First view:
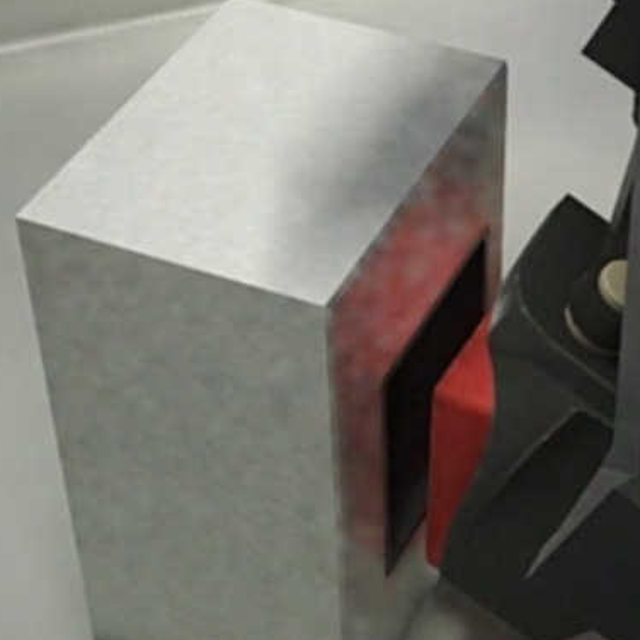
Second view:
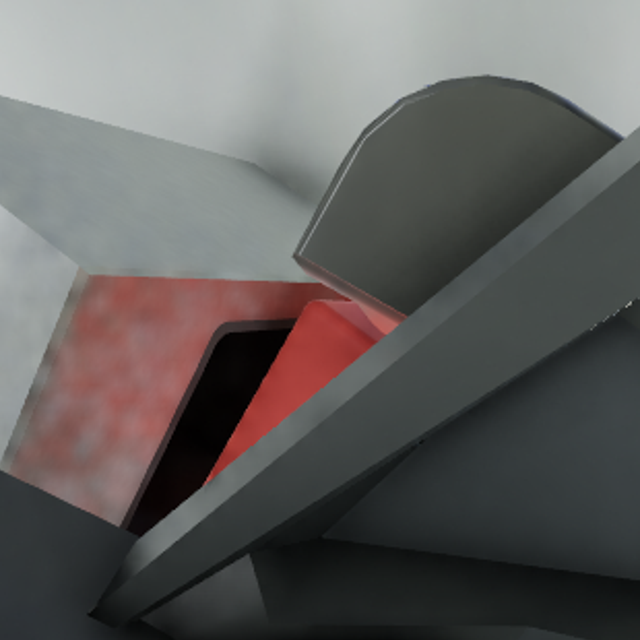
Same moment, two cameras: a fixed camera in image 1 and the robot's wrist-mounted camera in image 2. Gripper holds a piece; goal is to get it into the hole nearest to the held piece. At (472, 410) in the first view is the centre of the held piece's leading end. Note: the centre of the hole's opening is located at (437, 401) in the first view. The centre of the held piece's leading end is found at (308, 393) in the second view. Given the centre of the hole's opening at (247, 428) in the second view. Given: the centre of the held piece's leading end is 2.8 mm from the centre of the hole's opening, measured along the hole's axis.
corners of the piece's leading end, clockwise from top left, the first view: (524, 255), (509, 429), (421, 566), (429, 389)
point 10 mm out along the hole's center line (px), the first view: (497, 419)
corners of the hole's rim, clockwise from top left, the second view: (221, 332), (358, 324), (265, 494), (114, 553)
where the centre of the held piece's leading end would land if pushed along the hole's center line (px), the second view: (294, 383)
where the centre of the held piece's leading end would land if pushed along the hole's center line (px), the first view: (456, 405)
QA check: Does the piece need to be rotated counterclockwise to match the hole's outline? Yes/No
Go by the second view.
Yes
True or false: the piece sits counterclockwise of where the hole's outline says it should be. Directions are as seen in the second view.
False.
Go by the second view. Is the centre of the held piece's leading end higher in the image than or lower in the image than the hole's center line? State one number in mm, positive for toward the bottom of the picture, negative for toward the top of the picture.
-10.1
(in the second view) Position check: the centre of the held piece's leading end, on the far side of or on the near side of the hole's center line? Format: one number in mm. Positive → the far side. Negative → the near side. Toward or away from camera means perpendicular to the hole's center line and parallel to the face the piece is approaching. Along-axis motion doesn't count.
+3.8
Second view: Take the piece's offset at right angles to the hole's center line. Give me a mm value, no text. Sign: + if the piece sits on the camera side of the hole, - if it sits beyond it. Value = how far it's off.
-3.8
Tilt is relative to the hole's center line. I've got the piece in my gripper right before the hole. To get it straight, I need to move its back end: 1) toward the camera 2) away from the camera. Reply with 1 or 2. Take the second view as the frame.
1
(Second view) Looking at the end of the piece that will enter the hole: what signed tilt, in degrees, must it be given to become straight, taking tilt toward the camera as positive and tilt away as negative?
-2°
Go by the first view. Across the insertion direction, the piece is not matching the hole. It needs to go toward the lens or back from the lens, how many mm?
Toward the lens, 10.7 mm.
